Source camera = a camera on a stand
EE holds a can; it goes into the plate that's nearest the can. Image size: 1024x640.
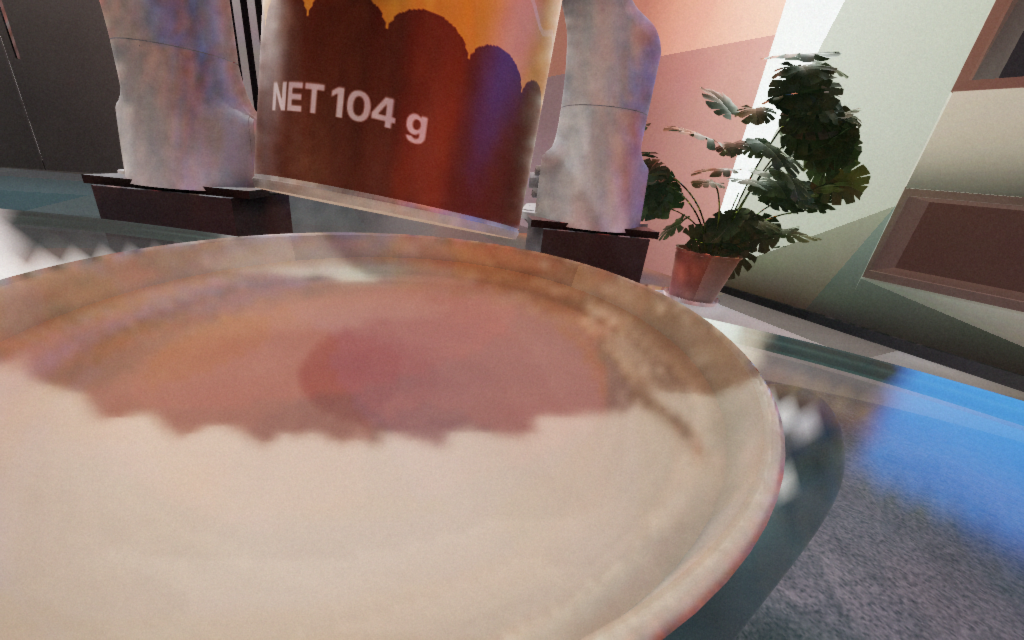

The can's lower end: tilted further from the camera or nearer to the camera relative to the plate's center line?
Nearer
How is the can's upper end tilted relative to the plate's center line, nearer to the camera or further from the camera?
Further
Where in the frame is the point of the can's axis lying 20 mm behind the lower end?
[408, 141]
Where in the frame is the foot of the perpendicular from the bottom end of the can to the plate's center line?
[405, 217]
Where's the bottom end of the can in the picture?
[399, 216]
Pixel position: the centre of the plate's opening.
[405, 296]
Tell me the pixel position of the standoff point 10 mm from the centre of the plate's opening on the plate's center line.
[405, 264]
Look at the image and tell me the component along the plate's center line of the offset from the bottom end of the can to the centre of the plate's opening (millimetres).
24
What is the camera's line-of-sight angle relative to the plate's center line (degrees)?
70.3
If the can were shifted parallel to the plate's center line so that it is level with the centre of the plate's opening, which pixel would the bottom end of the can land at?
[399, 295]
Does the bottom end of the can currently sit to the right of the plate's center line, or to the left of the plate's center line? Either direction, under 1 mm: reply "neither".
Left
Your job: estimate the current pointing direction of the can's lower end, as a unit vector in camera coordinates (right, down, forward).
[-0.19, 0.96, 0.20]
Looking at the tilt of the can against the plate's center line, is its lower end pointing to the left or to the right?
Left
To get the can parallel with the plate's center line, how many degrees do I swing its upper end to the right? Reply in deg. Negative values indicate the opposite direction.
-7.4
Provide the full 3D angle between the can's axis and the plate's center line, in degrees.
11.6
